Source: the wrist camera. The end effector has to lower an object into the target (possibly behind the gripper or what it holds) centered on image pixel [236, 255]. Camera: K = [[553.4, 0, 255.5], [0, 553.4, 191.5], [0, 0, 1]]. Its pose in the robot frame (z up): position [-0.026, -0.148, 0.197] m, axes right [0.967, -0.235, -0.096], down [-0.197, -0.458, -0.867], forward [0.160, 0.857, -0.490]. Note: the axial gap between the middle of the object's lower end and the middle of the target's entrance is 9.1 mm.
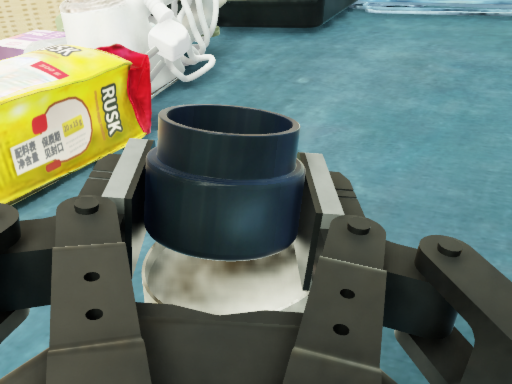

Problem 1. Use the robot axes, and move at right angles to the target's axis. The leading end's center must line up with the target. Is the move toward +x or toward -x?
+x
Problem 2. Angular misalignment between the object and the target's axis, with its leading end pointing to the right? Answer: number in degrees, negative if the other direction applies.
-12
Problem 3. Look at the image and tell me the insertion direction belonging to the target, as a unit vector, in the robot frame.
[0.00, 0.00, -1.00]
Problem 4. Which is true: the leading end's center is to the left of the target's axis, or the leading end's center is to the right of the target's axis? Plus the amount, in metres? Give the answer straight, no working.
Left, 0.003 m
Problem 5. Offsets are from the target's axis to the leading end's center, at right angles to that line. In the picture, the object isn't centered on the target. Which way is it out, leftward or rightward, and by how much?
Leftward, 3 mm
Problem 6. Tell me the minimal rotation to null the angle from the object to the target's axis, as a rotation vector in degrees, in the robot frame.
[7, -13, 0]
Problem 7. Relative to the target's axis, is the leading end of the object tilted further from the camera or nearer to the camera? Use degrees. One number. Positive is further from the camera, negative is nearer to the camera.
-9
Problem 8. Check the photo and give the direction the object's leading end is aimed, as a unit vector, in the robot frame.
[-0.22, -0.12, -0.97]
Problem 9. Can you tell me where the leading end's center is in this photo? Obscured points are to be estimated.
(221, 229)
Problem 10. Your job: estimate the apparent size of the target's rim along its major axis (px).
184 px
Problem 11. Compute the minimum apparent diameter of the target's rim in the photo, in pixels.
108 px
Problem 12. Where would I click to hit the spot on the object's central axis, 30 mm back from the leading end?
(229, 121)
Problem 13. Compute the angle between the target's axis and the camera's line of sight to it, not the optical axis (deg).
54°
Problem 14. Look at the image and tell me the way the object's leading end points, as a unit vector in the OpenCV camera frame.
[-0.10, 0.94, 0.33]
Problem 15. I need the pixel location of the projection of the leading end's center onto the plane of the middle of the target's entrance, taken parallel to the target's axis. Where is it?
(225, 256)
